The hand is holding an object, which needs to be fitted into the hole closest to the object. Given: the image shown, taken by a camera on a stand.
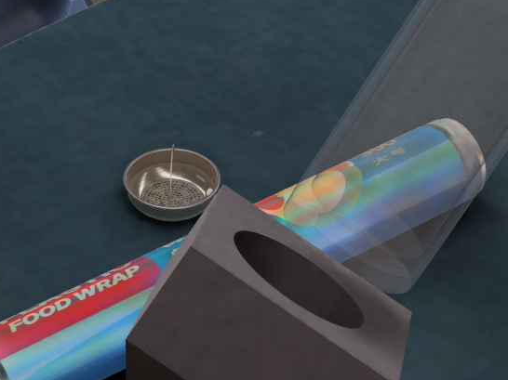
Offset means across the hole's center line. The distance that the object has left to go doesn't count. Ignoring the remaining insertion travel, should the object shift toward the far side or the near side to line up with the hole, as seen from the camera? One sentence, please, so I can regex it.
It should shift toward the far side.
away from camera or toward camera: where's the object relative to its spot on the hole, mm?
toward camera, 5 mm
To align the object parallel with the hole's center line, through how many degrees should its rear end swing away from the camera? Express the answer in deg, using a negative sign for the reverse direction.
4
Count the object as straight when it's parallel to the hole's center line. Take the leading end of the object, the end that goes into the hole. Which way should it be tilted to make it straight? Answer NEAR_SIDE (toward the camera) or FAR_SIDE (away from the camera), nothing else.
NEAR_SIDE
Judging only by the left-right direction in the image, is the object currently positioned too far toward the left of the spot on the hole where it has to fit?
No
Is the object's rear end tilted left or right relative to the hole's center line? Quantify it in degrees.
Left, 1°
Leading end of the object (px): x=346, y=247
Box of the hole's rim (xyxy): [233, 231, 364, 328]
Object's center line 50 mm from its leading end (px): x=407, y=157
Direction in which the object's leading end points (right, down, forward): [-0.50, 0.79, 0.34]
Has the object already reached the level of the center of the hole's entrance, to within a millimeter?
No
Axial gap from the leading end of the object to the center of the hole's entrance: 26 mm
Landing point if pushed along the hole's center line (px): x=313, y=293
